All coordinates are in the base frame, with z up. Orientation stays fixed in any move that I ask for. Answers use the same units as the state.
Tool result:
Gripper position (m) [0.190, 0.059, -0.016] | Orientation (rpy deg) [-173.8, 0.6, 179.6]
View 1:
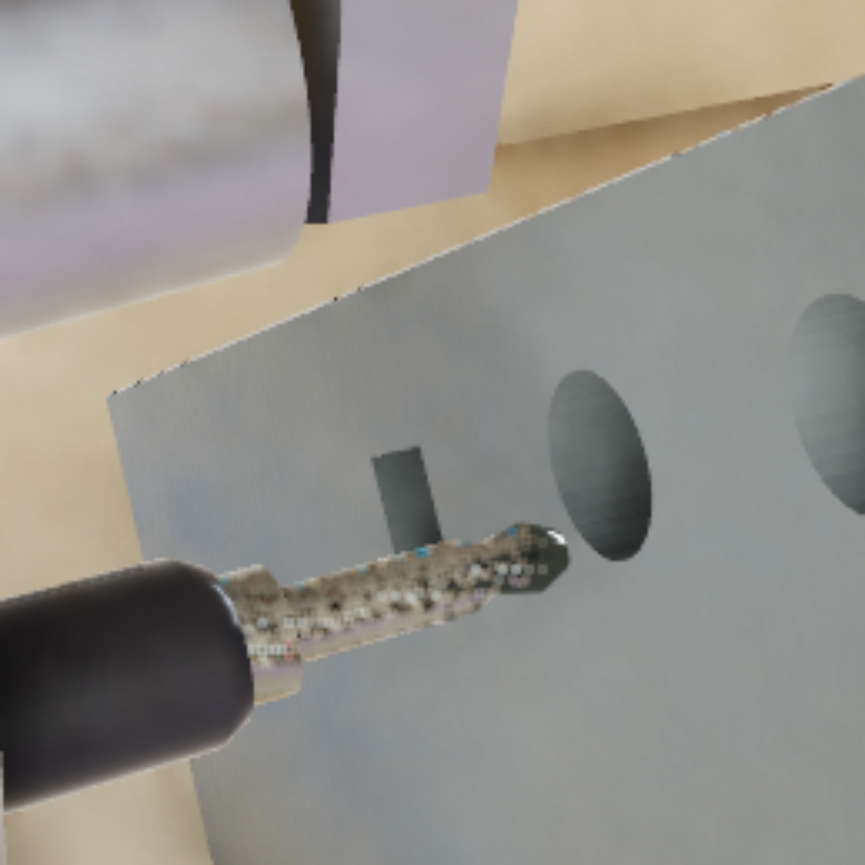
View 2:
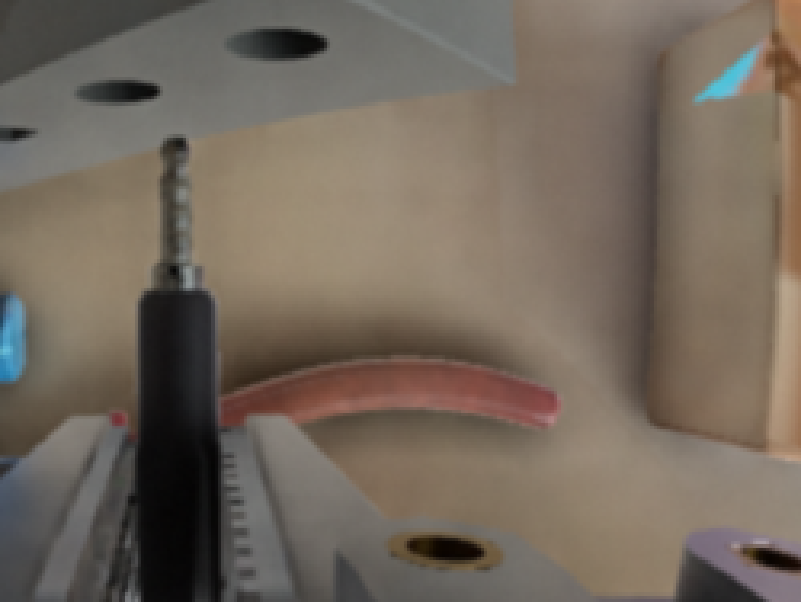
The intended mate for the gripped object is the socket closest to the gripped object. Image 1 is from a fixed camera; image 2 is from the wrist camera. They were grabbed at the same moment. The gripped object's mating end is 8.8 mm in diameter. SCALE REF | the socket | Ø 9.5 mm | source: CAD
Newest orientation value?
[-173.8, 0.6, 179.6]
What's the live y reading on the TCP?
0.059
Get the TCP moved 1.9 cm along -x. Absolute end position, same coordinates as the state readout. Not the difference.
[0.171, 0.059, -0.016]
